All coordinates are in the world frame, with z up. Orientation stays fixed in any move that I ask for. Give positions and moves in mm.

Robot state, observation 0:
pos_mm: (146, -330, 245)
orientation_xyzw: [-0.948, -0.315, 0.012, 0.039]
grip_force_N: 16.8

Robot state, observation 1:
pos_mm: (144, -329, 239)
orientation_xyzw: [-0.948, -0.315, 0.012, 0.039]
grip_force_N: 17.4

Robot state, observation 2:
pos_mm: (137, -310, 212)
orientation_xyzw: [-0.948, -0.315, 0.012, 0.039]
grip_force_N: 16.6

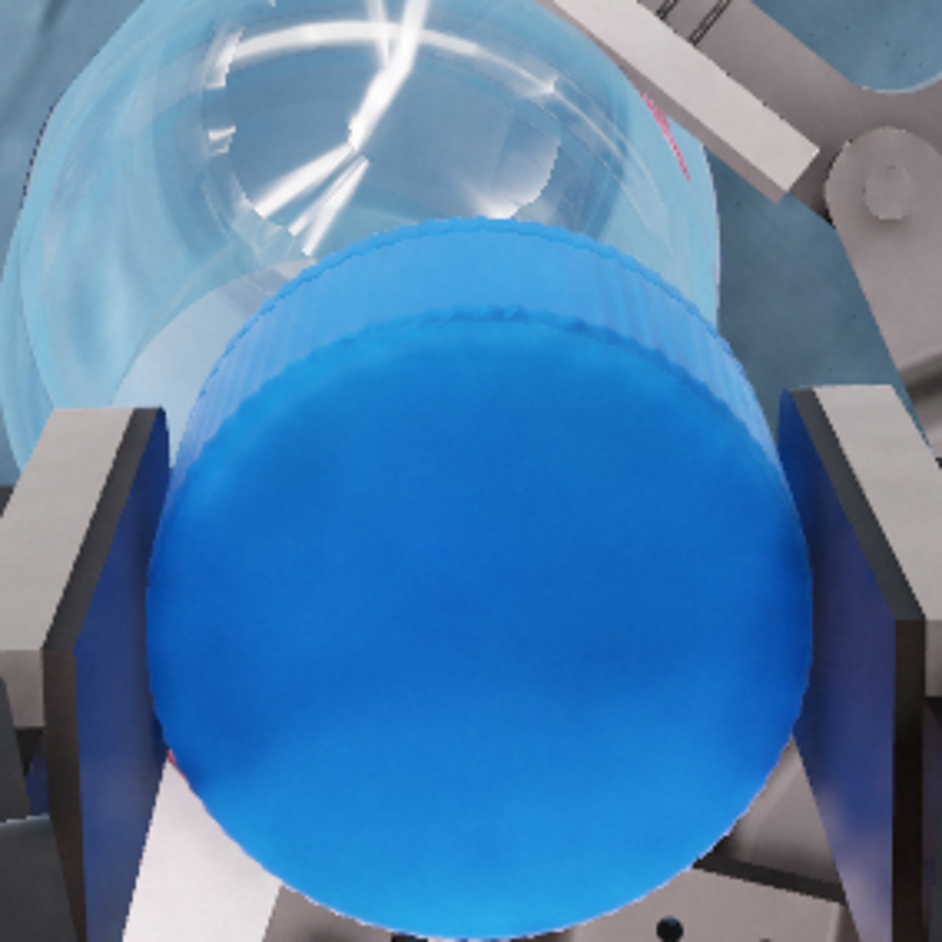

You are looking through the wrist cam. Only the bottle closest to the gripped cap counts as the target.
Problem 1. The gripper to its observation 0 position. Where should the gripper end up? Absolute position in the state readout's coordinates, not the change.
(146, -330, 245)
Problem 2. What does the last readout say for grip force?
16.6 N
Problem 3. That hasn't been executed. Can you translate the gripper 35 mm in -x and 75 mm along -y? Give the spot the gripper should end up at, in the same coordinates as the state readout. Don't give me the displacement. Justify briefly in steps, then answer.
Now at (137, -310, 212)
Move by (-35, -75, 0)
x: 137 - 35 = 102
y: -310 - 75 = -385
z: 212 + 0 = 212
So: (102, -385, 212)
